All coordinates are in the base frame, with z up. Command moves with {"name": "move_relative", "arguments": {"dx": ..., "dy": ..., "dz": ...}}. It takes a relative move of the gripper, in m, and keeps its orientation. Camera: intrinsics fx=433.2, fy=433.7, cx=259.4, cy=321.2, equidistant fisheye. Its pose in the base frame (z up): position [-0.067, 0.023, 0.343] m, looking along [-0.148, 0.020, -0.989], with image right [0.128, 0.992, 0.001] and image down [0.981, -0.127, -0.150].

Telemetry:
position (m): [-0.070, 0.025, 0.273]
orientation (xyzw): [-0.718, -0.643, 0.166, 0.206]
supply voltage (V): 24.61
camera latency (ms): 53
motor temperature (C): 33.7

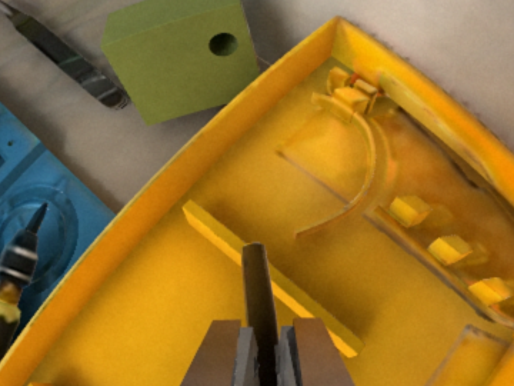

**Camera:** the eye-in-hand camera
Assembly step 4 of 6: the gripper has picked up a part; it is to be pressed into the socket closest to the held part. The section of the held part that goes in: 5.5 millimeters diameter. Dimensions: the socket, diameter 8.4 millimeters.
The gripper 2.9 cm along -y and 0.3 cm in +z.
{"name": "move_relative", "arguments": {"dx": 0.000, "dy": -0.029, "dz": 0.003}}
